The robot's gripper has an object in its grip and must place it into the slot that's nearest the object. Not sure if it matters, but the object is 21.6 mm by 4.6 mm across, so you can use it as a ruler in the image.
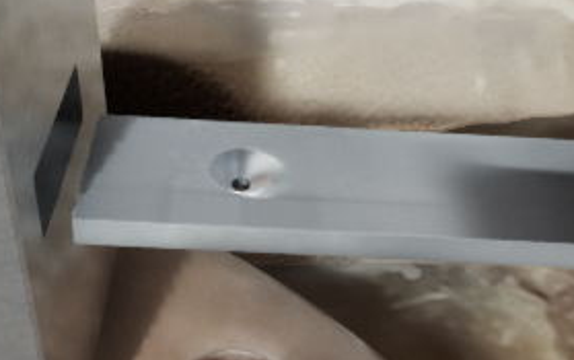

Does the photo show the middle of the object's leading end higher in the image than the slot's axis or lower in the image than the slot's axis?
Lower

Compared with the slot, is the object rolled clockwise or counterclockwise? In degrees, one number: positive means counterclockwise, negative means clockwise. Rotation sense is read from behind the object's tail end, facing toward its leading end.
4

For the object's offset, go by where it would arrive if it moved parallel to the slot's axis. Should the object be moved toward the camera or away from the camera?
toward the camera

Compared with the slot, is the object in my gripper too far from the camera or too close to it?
It's too far from the camera.

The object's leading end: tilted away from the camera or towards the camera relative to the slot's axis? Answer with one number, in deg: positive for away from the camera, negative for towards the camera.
-2

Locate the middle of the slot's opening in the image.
(61, 144)

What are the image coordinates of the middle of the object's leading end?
(86, 174)

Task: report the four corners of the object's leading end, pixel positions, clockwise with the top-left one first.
(98, 112), (99, 137), (72, 245), (70, 219)

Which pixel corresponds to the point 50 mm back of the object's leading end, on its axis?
(450, 193)

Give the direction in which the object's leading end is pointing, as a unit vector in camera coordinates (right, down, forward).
[-1.00, -0.06, -0.04]

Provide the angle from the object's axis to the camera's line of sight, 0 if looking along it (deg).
81°

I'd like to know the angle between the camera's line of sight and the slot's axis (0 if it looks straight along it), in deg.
77°

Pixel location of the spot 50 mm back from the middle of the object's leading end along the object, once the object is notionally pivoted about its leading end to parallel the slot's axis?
(454, 176)
